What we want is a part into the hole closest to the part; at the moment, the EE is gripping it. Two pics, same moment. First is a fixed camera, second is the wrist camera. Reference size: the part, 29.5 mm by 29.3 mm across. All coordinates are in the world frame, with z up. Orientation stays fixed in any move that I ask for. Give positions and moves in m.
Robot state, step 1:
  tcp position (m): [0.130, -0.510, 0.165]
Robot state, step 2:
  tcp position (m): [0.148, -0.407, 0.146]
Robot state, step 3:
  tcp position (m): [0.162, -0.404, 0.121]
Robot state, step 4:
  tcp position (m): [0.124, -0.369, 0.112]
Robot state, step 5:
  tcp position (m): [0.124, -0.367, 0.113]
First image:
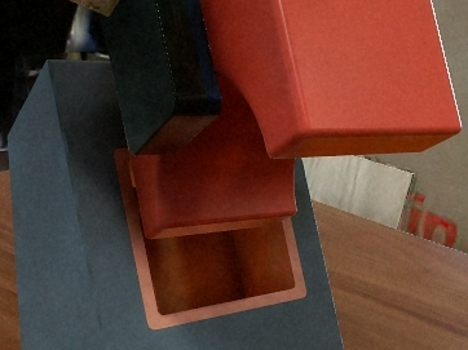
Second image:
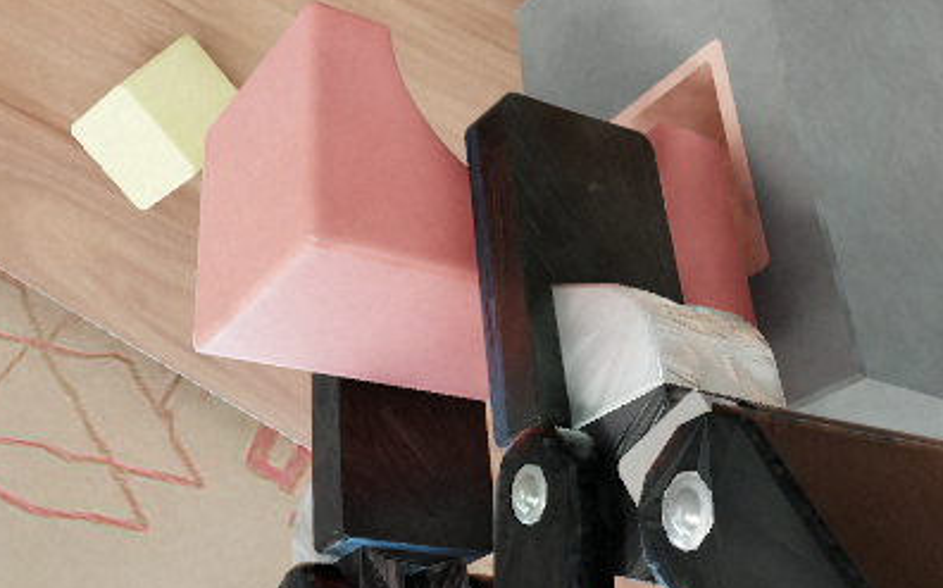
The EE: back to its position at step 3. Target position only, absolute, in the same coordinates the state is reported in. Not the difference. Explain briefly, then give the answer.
Now at [0.124, -0.367, 0.113]
Move by [0.038, -0.037, 0.008]
x: 0.124 + 0.038 = 0.162
y: -0.367 - 0.037 = -0.404
z: 0.113 + 0.008 = 0.121
Answer: [0.162, -0.404, 0.121]
